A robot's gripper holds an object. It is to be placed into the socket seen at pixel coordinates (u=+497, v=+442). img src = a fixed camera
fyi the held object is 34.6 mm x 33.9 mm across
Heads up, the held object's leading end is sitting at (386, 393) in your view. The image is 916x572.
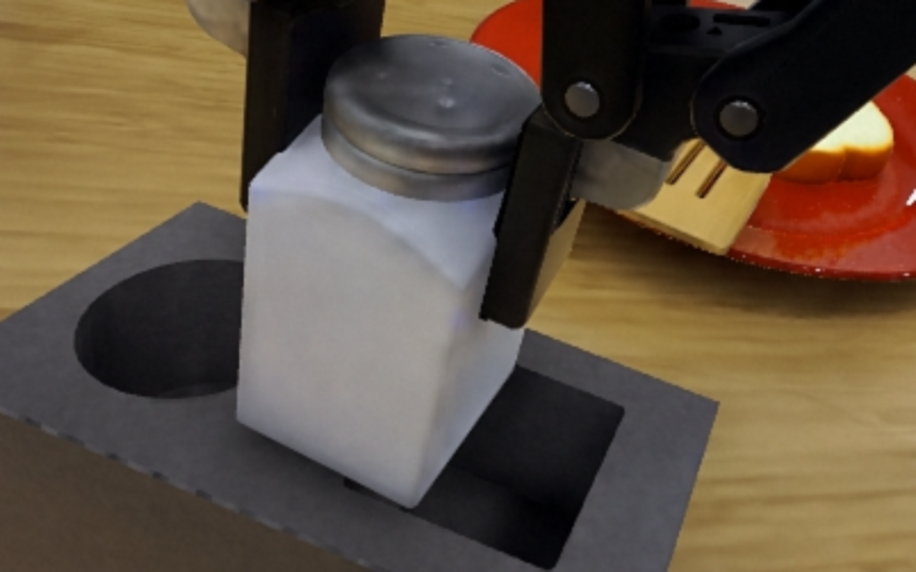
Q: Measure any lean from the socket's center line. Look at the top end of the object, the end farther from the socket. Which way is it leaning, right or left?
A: Right
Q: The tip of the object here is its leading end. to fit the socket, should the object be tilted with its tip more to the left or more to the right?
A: right
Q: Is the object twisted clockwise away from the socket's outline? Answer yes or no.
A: Yes
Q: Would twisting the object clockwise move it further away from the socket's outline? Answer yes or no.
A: Yes
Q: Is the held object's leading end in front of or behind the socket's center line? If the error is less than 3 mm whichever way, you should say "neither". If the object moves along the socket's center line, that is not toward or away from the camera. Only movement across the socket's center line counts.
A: behind
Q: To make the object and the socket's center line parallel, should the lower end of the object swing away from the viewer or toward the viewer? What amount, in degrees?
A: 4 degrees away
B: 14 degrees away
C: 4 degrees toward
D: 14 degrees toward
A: C
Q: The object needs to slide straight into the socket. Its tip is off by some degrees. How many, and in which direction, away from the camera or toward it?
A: 4 degrees, away from the camera.
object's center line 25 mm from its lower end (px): (404, 293)
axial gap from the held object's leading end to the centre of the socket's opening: 2.5 mm
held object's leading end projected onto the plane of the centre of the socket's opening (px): (384, 403)
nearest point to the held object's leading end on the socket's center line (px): (500, 432)
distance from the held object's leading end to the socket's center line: 21.9 mm
